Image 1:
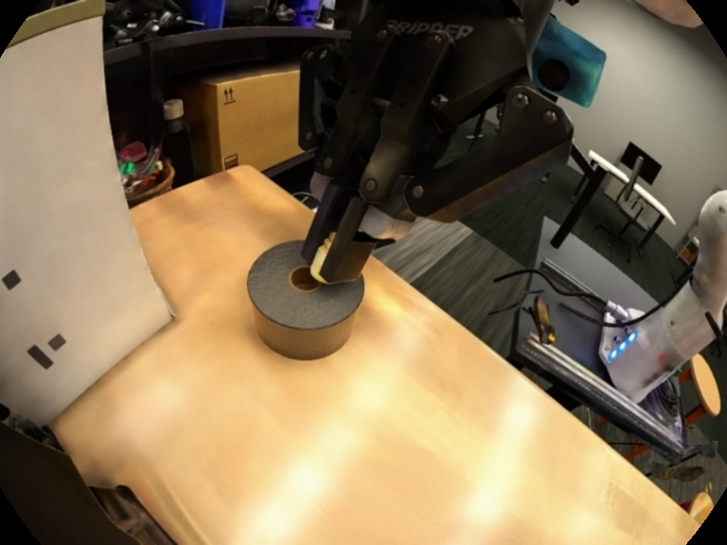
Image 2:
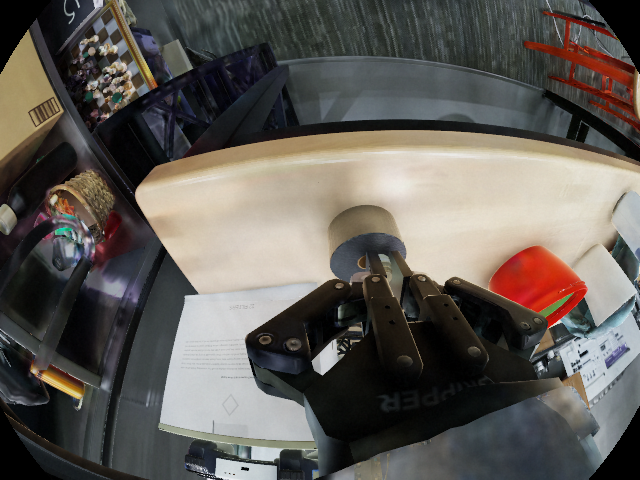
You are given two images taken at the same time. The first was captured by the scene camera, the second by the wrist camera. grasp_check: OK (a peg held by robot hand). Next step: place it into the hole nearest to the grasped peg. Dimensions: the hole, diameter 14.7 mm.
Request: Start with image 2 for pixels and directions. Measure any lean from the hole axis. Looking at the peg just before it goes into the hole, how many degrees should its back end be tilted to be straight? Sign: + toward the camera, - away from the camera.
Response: -23°

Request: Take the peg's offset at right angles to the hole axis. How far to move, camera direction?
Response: 2.7 mm away from the camera.

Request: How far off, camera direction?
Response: 2.7 mm too close to the camera.

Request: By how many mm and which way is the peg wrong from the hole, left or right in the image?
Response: 7.8 mm right

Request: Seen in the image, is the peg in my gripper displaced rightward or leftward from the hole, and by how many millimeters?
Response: Rightward, 7.8 mm
